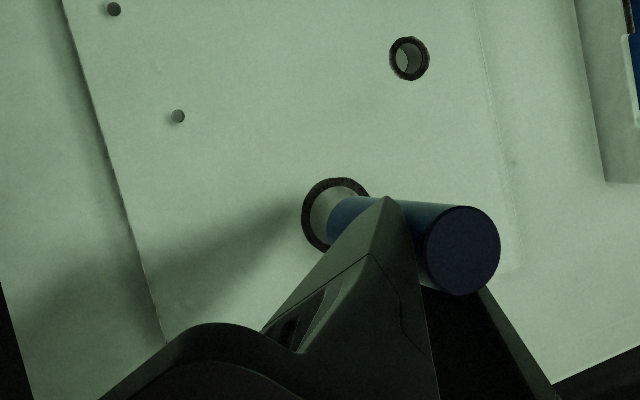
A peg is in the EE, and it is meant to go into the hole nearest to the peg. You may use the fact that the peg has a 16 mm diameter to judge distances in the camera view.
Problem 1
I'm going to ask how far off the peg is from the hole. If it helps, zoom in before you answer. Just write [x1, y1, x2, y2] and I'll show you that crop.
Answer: [230, 80, 510, 360]
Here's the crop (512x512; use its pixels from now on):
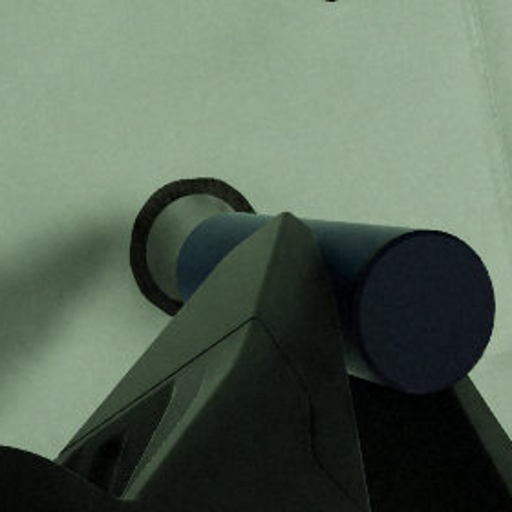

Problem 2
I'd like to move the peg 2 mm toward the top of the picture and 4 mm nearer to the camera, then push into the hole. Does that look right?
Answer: No. That move goes the wrong way. Swing the peg's tail end 3 degrees toward the bottom of the picture, pivoting on its leading end. Move the peg 2 mm toward the top of the picture and 4 mm further from the camera. Then push it straight in.

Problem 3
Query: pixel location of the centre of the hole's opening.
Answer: (198, 249)

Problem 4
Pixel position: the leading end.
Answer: (230, 270)

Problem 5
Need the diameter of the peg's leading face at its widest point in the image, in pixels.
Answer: 119

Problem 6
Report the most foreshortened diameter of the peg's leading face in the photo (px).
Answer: 108

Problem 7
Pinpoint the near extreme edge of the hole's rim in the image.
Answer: (148, 233)

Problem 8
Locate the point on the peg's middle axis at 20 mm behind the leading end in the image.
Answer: (295, 284)

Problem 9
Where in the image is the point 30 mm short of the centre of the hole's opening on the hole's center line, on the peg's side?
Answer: (280, 275)

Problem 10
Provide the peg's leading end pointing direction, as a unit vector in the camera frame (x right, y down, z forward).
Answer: [-0.33, -0.04, 0.94]

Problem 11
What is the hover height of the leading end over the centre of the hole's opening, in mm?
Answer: 23

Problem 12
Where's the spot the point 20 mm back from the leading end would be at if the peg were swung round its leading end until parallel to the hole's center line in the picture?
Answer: (294, 292)

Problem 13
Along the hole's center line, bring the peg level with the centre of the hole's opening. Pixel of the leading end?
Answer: (171, 251)
